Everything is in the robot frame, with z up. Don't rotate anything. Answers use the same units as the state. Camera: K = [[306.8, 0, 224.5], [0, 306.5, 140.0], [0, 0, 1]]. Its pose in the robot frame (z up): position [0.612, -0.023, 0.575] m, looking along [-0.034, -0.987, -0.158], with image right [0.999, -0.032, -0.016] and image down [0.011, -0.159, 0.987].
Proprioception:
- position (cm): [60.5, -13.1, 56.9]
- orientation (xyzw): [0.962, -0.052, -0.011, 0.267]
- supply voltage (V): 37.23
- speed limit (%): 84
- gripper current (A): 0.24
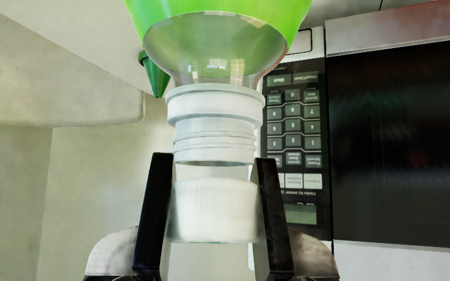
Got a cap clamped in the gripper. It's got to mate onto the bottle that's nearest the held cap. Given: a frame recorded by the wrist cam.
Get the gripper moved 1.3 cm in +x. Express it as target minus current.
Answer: [1.3, 0.0, 0.0]
